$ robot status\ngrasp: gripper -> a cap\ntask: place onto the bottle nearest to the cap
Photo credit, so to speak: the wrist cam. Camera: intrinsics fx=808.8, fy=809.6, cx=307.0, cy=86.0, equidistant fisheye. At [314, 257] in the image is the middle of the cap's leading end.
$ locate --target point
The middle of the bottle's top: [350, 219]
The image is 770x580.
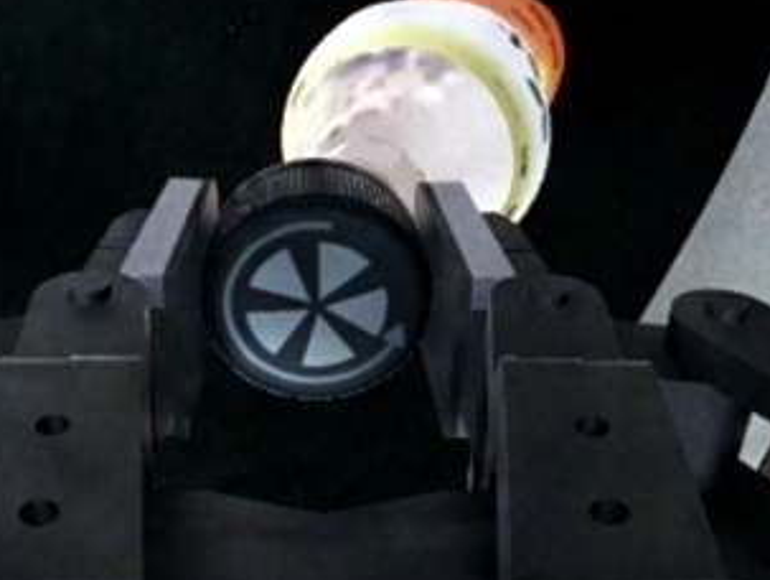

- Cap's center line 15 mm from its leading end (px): [316, 303]
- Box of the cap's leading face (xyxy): [210, 157, 419, 346]
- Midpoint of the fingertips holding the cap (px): [315, 257]
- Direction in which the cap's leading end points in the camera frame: [0.00, -0.21, 0.98]
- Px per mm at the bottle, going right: 5.2
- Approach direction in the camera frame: [0.32, -0.20, 0.93]
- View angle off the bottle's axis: 26°
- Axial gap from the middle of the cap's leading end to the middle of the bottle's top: 28.8 mm
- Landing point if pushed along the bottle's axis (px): [364, 194]

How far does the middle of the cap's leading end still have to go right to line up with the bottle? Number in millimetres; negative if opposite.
-2.6

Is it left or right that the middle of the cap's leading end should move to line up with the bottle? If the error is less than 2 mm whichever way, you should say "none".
Left

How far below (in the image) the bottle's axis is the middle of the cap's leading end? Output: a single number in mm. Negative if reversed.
-5.2

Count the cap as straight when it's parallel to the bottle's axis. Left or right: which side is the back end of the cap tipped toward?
Right

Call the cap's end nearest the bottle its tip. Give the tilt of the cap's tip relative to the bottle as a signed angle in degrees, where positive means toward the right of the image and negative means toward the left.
-19°
